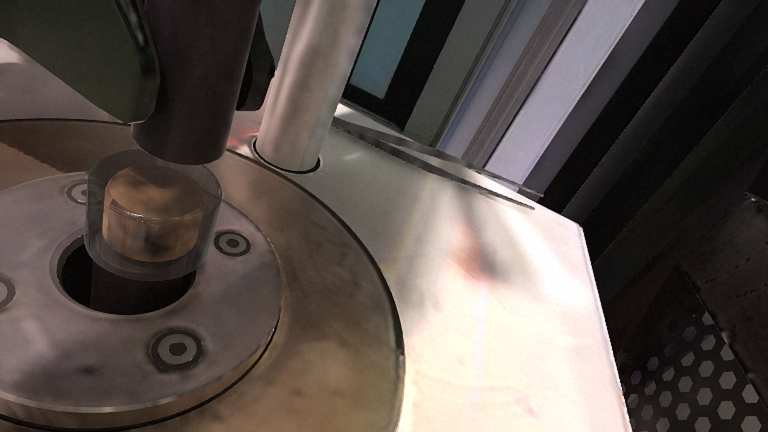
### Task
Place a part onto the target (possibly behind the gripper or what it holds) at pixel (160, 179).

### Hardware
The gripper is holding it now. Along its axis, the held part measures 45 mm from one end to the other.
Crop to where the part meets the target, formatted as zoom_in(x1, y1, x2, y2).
zoom_in(0, 0, 370, 370)
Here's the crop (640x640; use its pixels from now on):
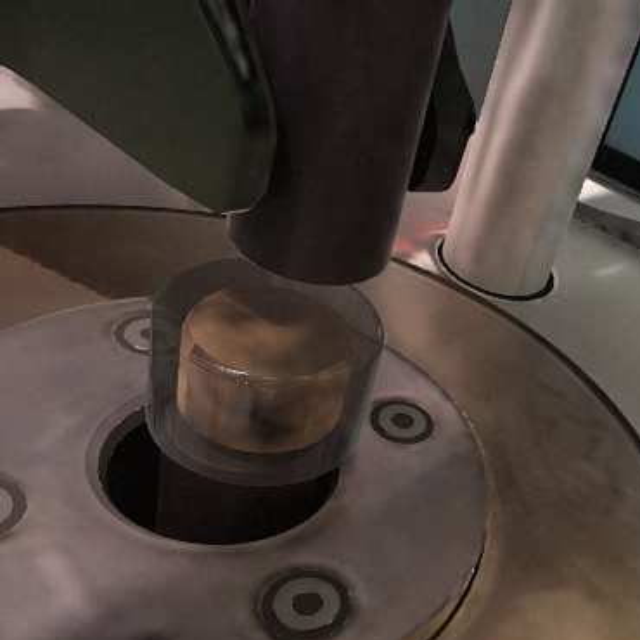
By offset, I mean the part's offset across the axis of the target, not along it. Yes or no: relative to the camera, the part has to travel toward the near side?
Yes
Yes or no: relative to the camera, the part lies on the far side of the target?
Yes
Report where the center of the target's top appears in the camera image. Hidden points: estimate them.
[277, 310]
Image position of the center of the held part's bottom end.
[311, 244]
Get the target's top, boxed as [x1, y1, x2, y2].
[153, 251, 385, 380]
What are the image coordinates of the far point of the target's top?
[287, 254]
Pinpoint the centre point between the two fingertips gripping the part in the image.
[378, 96]
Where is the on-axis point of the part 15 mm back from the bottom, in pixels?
[331, 129]
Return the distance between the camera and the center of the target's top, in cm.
10.3 cm
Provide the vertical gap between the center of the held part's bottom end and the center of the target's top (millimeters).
5.8
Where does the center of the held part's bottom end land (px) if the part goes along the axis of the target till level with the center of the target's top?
[304, 284]
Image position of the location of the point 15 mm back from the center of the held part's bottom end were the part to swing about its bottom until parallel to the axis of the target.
[331, 129]
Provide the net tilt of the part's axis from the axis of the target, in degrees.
0
